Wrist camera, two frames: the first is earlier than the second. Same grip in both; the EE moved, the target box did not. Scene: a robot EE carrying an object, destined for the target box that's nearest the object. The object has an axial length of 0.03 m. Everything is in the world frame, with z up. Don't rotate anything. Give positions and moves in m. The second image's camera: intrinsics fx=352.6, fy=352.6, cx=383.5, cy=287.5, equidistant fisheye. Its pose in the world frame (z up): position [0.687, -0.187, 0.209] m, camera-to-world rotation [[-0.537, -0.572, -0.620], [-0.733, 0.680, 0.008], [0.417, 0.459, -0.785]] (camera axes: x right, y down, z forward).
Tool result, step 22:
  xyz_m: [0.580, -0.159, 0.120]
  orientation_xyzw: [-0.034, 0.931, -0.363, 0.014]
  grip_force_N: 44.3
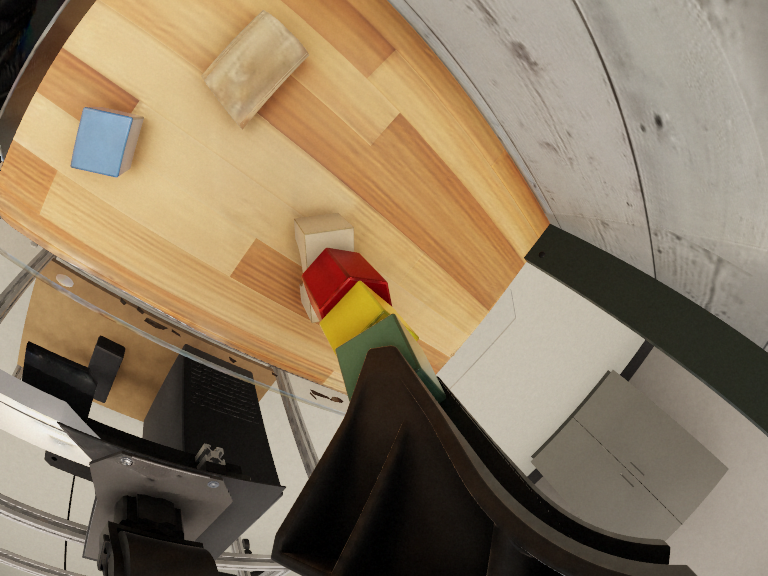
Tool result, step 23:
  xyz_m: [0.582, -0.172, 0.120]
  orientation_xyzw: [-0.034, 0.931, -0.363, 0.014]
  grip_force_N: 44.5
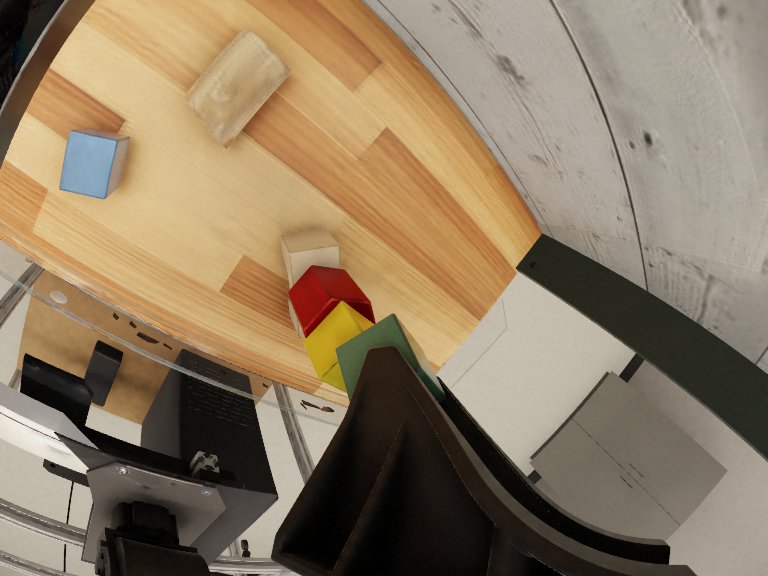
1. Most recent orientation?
[-0.034, 0.931, -0.363, 0.014]

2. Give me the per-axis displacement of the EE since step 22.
[0.002, -0.013, 0.000]

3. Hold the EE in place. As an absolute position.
[0.582, -0.172, 0.120]
